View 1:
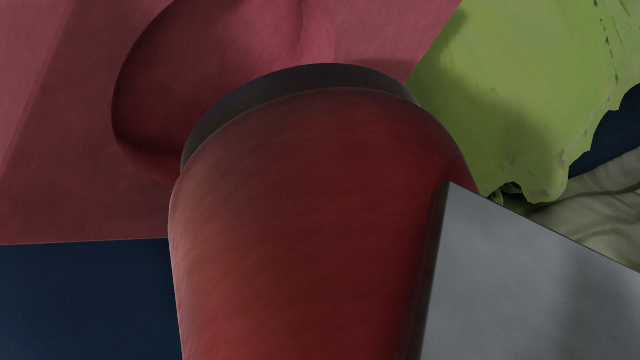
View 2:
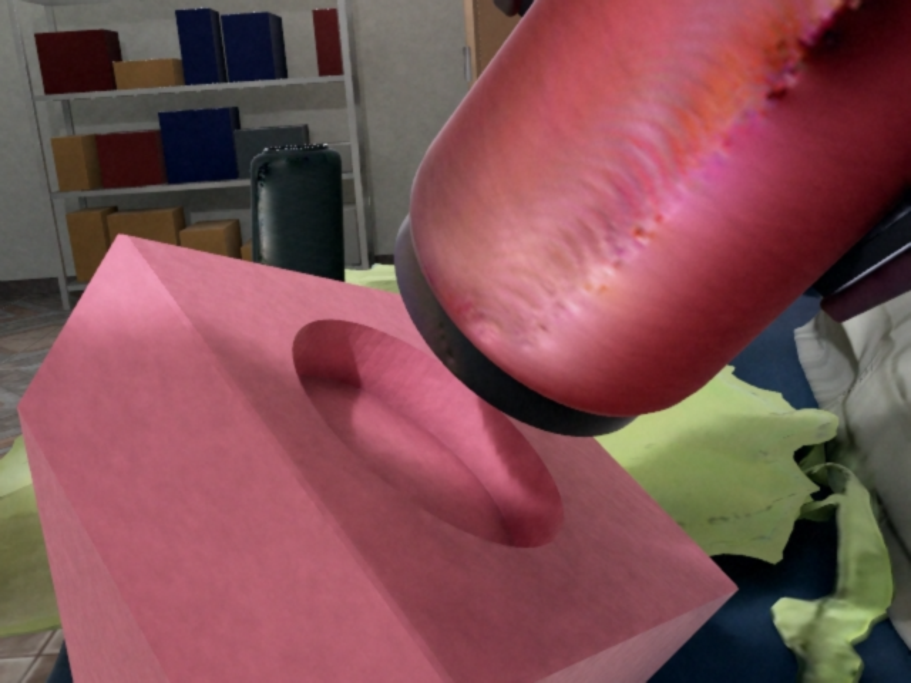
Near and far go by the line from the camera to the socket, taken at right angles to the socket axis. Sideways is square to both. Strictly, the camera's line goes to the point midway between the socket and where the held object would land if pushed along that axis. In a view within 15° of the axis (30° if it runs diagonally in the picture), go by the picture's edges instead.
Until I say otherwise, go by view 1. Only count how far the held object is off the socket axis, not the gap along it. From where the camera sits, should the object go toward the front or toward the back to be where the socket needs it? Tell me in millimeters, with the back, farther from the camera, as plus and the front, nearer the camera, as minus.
-1.1 mm
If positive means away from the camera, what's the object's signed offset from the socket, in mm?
+1.1 mm
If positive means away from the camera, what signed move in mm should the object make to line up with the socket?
-1.1 mm
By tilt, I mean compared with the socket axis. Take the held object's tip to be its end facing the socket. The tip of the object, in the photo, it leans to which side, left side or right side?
right
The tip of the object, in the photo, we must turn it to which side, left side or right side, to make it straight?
left
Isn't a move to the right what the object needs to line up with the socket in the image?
No
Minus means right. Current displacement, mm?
-0.7 mm
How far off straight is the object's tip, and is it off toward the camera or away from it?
13°, away from the camera
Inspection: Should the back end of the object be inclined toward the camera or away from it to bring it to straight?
The back end should be inclined 13° away from the camera.
